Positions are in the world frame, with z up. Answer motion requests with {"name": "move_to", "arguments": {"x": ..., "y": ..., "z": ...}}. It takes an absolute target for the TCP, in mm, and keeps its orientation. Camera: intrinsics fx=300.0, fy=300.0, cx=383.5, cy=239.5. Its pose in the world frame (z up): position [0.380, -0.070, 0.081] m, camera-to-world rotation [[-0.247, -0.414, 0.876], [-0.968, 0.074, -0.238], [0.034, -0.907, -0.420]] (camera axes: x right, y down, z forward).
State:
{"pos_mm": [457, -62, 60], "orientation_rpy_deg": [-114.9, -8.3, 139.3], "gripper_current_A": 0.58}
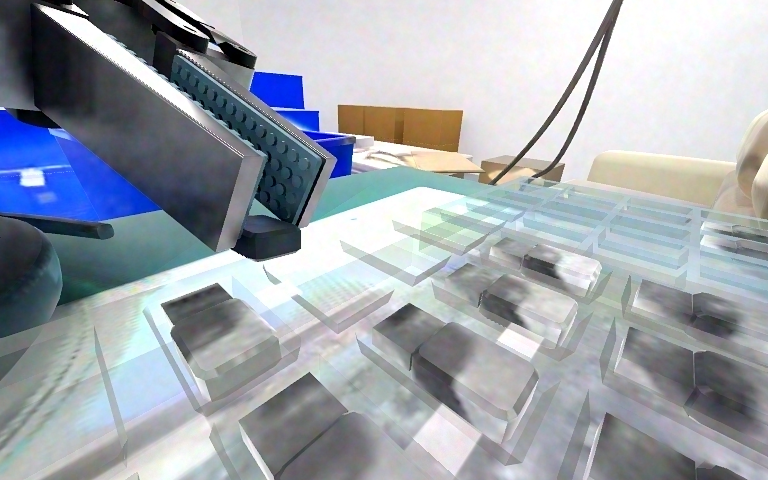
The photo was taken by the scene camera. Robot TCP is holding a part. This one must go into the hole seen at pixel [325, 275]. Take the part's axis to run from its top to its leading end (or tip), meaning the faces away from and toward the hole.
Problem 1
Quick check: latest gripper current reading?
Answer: 0.58 A

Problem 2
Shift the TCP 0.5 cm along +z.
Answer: {"name": "move_to", "arguments": {"x": 457, "y": -62, "z": 65}}
